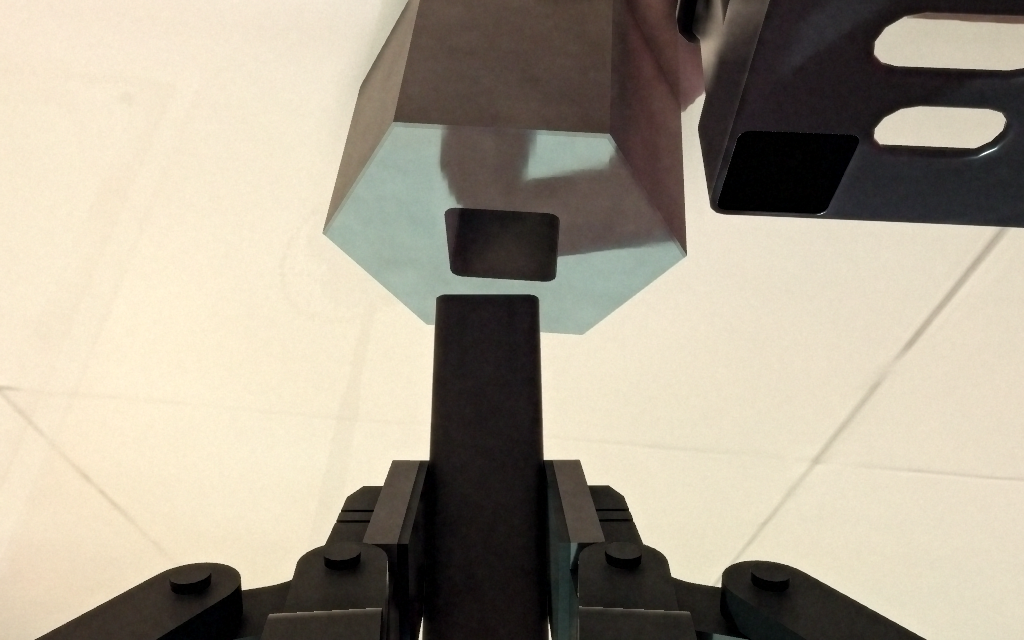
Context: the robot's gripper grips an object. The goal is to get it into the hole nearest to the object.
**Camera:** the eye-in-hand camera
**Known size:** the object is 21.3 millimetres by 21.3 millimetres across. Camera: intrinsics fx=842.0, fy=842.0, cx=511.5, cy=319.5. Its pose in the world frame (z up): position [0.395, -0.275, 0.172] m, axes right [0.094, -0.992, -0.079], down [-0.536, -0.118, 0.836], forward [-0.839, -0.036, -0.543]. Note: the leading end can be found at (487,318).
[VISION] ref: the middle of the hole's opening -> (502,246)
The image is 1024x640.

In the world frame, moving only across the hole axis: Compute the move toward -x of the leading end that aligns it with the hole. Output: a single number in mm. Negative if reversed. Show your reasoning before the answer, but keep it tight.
Move to the right ≈ 1.5 mm, along [0.01, -1.00, 0.00]
Move away from the viewer ≈ 4.3 mm, along [-1.00, -0.01, 0.00]
x: 1.5 × 0.01 + 4.3 × -1.0 = -4.3 mm
Answer: 4.3
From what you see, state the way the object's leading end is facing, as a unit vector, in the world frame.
[0.06, 0.09, -0.99]
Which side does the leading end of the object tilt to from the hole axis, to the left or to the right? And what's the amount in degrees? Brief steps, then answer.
Leading end at (487,318)
50 mm back along its center line: (486,555)
If it were straight, that would be at (461,548)
The difference has a component of 25.5 px to the right
At about 5.46 px/mm, that's 25.5 / 5.46 = 4.7 mm
Its tail end leans asin(4.7 / 50) = 5° that way, so its leading end points to the left
Answer: left, 5 deg
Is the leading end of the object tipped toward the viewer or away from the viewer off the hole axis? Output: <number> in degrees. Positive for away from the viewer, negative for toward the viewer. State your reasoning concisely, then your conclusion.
Leading end at (487,318)
50 mm back along its center line: (486,555)
If it were straight, that would be at (461,548)
The difference has a component of 5.6 px away from the viewer
At about 1.68 px/mm, that's 5.6 / 1.68 = 3.3 mm
Its tail end leans asin(3.3 / 50) = 4° that way, so its leading end points toward the viewer
Answer: -4
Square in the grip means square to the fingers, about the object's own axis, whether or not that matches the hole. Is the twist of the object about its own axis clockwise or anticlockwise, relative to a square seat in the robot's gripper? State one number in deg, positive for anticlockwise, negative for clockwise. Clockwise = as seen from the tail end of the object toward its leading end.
0
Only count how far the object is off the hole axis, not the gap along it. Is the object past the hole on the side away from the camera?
No
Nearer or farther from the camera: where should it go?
farther
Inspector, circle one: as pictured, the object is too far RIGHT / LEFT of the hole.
Left
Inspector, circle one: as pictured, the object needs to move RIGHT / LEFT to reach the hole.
Right
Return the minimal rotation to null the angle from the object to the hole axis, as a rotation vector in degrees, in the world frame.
[-5, 4, 0]
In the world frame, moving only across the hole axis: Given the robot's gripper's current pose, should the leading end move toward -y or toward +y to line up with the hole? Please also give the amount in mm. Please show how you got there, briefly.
Move to the right ≈ 1.5 mm, along [0.01, -1.00, 0.00]
Move away from the viewer ≈ 4.3 mm, along [-1.00, -0.01, 0.00]
y: 1.5 × -1.0 + 4.3 × -0.01 = -1.5 mm
Answer: -y, 1.5 mm
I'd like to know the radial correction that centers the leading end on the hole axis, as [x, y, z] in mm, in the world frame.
[-4.3, -1.6, 0.0]
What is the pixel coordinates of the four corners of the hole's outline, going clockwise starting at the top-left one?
(443,206), (560,213), (555,282), (450,275)
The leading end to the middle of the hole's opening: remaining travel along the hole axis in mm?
23.1 mm
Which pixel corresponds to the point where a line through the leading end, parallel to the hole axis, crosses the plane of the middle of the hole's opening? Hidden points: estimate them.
(497,234)
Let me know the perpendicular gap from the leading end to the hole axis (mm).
4.6 mm
